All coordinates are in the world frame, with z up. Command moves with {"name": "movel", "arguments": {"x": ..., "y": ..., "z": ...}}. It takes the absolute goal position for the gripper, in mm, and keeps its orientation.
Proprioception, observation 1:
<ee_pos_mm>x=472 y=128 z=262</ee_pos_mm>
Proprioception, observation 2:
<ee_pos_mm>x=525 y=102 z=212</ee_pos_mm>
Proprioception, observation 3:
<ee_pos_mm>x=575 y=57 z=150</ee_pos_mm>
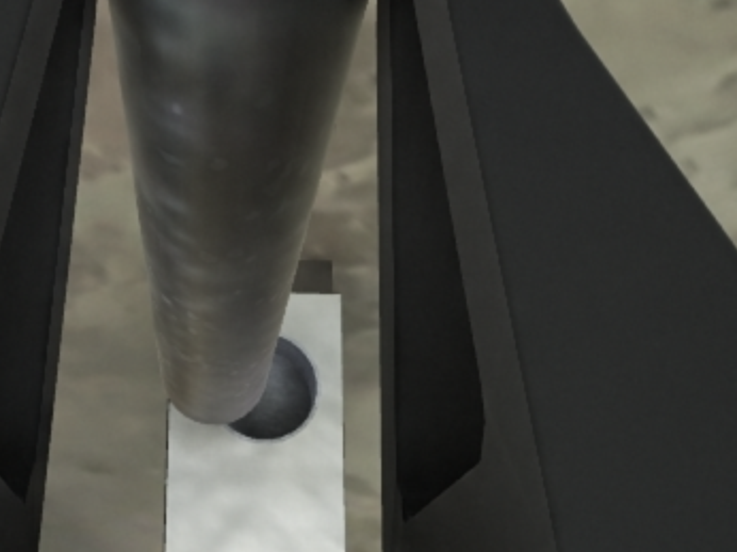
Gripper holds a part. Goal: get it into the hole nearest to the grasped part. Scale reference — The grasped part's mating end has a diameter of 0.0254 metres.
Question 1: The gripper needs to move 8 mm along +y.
{"name": "movel", "arguments": {"x": 575, "y": 65, "z": 150}}
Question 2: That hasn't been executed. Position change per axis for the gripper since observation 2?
x=50 y=-45 z=-62
